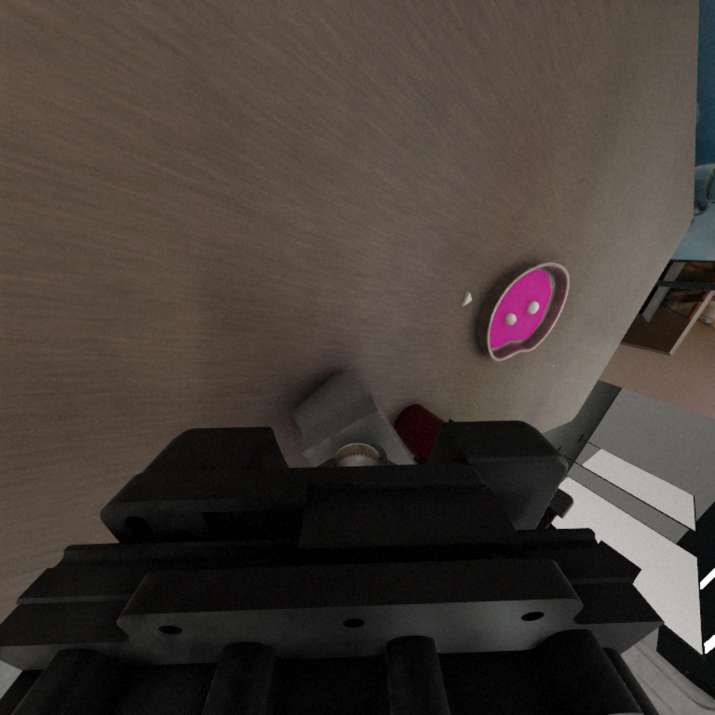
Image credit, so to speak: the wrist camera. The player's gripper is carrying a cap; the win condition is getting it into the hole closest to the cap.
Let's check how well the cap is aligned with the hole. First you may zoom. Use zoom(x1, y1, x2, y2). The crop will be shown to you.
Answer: zoom(300, 380, 420, 500)
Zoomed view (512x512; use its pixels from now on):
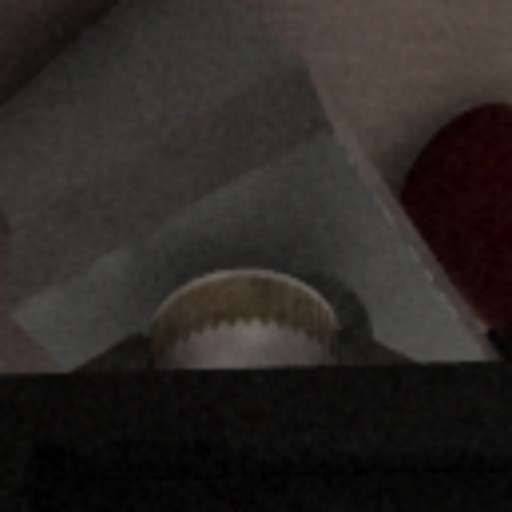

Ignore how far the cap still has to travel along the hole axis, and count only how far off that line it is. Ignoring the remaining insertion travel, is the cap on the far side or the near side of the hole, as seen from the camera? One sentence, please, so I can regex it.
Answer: It is on the near side.

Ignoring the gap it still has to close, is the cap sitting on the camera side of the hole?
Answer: Yes

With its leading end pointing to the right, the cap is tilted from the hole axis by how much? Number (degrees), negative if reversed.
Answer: 8

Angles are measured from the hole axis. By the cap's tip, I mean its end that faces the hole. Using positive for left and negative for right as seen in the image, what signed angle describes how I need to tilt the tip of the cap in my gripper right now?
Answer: 8°

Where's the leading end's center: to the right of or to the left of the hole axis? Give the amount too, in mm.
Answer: left, 4.1 mm

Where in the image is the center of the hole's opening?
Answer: [271, 353]

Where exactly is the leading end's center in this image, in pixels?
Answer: [243, 342]

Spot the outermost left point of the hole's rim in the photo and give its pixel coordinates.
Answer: [169, 380]

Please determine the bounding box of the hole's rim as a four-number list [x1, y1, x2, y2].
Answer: [167, 272, 372, 427]

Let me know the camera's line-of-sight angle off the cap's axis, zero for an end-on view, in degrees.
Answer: 47°

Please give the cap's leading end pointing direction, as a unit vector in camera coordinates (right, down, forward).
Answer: [-0.03, -0.39, 0.92]

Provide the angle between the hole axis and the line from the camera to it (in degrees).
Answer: 50°

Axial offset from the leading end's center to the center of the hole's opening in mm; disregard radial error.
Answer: 9.3 mm

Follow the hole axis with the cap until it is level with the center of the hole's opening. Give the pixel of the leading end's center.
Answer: [234, 297]

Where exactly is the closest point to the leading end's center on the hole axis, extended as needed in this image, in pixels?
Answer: [282, 398]
